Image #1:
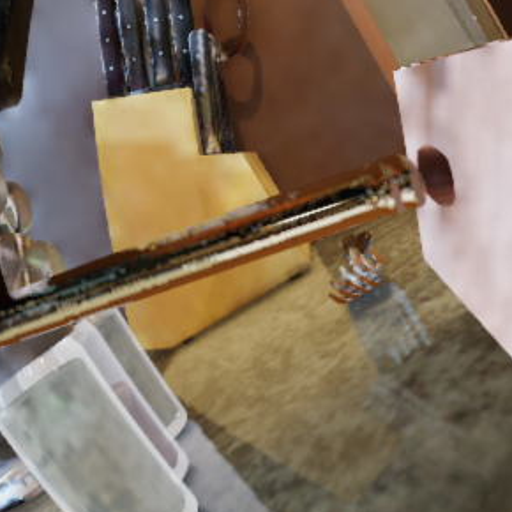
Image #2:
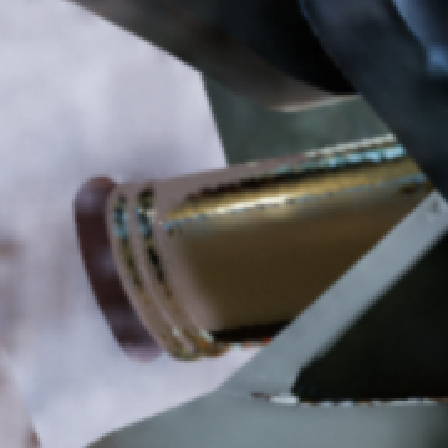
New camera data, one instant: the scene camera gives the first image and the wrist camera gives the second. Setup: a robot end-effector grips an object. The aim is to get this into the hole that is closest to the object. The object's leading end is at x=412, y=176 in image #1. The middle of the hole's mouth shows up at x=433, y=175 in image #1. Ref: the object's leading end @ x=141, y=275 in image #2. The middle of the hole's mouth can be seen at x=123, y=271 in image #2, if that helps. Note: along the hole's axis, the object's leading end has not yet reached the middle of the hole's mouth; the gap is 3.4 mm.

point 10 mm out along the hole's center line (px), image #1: x=373, y=187
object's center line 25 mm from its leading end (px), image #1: x=262, y=227
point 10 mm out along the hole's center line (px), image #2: x=183, y=273
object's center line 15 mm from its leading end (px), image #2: x=242, y=259
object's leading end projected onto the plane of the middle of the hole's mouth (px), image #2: x=121, y=274
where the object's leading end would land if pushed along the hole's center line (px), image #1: x=433, y=172

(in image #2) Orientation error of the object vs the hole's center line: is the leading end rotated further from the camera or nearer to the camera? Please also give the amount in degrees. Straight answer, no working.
3 degrees nearer

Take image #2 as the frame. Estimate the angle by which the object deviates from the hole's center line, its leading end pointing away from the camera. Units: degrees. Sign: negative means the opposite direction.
-3

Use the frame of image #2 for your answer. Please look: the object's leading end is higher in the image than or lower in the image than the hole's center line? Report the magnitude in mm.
0.4 mm lower

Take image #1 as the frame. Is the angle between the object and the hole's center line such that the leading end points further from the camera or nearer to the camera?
further

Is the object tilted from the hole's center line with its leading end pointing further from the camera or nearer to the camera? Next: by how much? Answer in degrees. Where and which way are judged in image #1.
5 degrees further

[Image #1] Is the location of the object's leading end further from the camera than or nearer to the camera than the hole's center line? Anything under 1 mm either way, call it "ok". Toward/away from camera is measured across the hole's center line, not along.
ok
